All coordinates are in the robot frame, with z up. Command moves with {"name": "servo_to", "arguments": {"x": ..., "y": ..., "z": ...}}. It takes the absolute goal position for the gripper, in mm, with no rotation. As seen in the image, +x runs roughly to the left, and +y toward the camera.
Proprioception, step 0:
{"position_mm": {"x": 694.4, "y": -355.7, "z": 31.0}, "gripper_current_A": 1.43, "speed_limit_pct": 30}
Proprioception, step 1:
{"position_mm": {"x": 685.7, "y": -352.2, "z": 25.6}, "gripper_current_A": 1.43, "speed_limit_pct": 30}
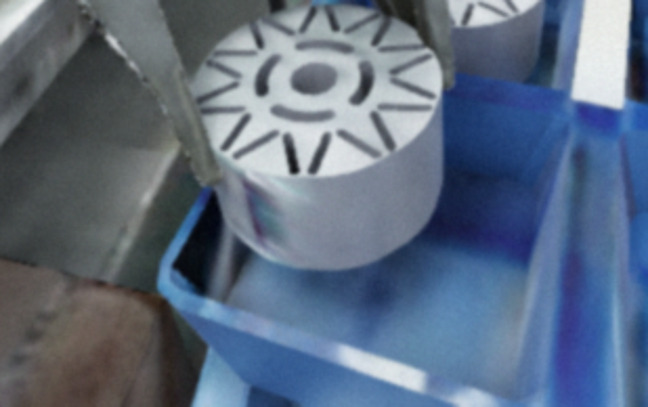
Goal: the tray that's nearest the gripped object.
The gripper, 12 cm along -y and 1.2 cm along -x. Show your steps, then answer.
Now at {"x": 685.7, "y": -352.2, "z": 25.6}
Move by {"x": -12.0, "y": -120.0, "z": 0.0}
x: 685.7 - 12.0 = 673.7
y: -352.2 - 120.0 = -472.2
z: 25.6 + 0.0 = 25.6
Answer: {"name": "servo_to", "arguments": {"x": 673.7, "y": -472.2, "z": 25.6}}
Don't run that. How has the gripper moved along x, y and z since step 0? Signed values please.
{"x": -8.7, "y": 3.5, "z": -5.4}
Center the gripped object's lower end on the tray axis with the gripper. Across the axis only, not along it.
{"name": "servo_to", "arguments": {"x": 667.7, "y": -344.8, "z": 25.6}}
